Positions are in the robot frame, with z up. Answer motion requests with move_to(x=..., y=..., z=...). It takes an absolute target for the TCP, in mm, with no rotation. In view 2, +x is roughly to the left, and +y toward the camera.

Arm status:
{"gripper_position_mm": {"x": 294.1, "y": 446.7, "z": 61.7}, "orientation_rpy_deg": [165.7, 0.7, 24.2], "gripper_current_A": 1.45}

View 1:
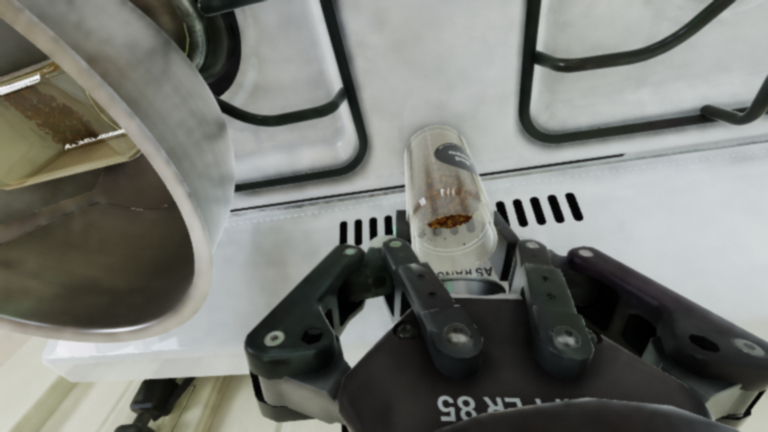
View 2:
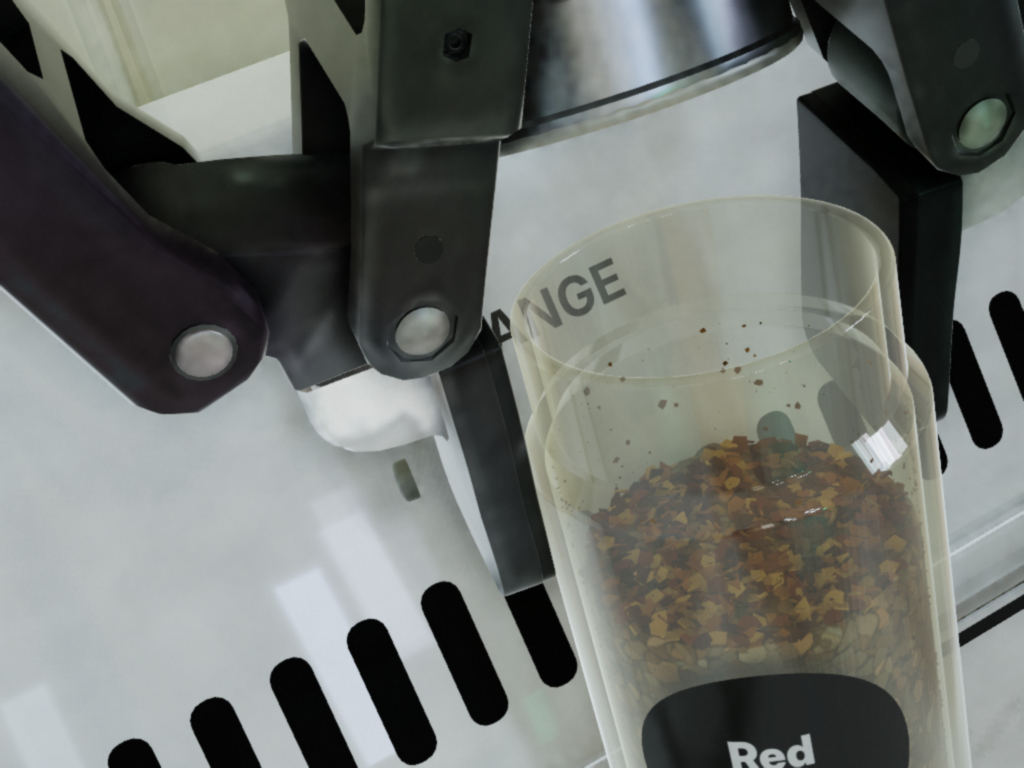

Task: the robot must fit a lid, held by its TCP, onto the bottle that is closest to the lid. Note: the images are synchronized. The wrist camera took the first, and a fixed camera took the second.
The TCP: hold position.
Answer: move_to(x=294.1, y=446.7, z=61.7)
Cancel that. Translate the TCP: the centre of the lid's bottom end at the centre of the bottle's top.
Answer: move_to(x=285.1, y=464.9, z=47.9)
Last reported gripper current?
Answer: 1.45 A
